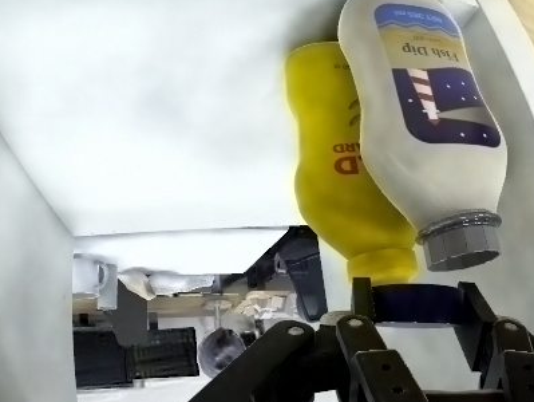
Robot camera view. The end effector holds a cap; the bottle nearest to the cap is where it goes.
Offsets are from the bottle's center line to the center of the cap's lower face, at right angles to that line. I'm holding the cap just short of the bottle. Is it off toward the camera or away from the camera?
It's off toward the camera.
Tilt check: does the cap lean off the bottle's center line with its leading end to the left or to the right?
Right
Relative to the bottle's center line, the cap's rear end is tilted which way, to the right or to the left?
Left
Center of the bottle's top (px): (465, 261)
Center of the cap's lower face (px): (415, 291)
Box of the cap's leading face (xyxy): [367, 283, 463, 297]
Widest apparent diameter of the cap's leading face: 96 px
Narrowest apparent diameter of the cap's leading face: 15 px
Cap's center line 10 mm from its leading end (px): (414, 315)
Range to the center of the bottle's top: 17.8 cm
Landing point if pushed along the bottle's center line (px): (410, 268)
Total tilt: 12 deg
